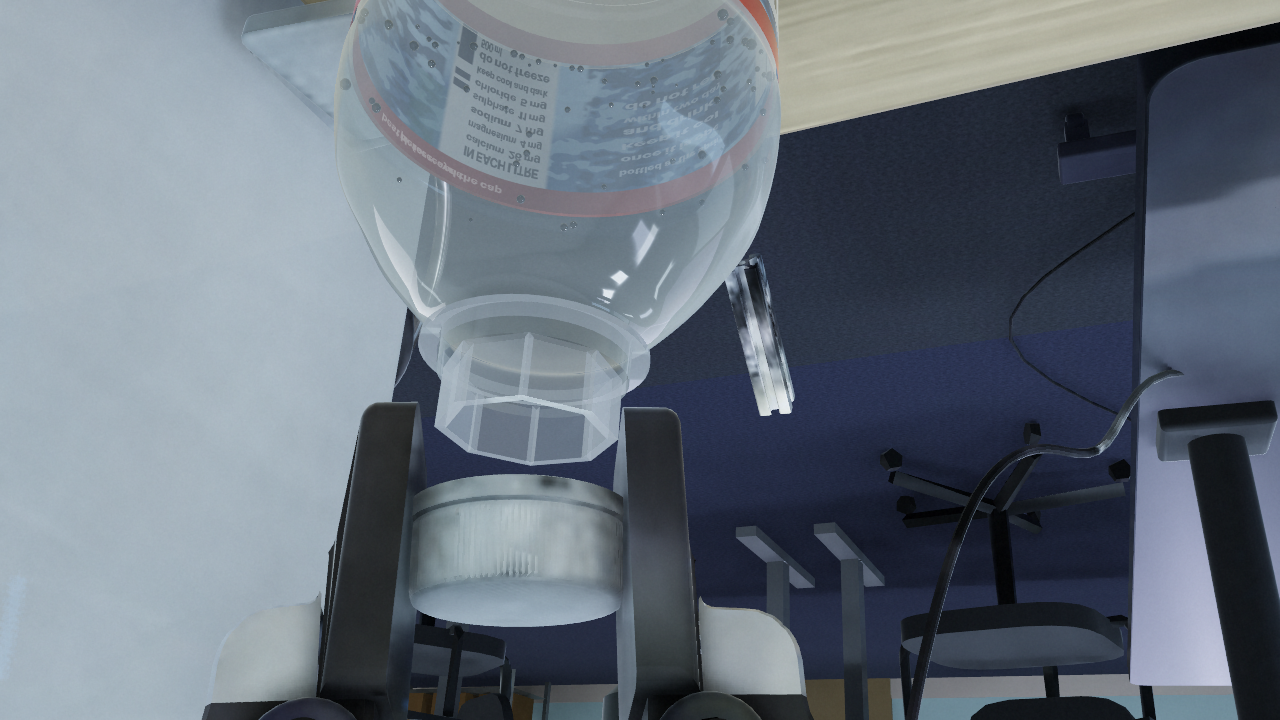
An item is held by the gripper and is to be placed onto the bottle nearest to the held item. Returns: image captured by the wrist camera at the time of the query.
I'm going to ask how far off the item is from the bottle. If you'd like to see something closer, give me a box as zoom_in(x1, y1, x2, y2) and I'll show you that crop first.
zoom_in(410, 370, 720, 680)
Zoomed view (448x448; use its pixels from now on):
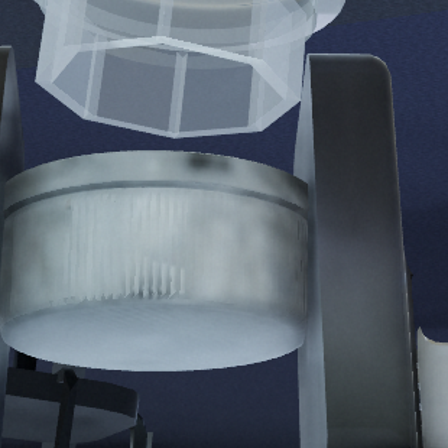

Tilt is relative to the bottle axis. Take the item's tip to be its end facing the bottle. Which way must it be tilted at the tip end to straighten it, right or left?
right

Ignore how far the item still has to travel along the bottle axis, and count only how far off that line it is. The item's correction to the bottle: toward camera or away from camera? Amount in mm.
Toward camera, 5 mm.

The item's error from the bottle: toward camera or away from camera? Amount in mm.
Away from camera, 5 mm.

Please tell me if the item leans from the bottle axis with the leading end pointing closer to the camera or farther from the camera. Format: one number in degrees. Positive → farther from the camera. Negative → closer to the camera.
0
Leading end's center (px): (160, 203)
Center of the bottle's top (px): (168, 91)
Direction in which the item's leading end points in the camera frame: [-0.02, -0.90, 0.44]
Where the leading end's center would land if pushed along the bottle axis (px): (170, 113)
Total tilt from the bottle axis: 4°
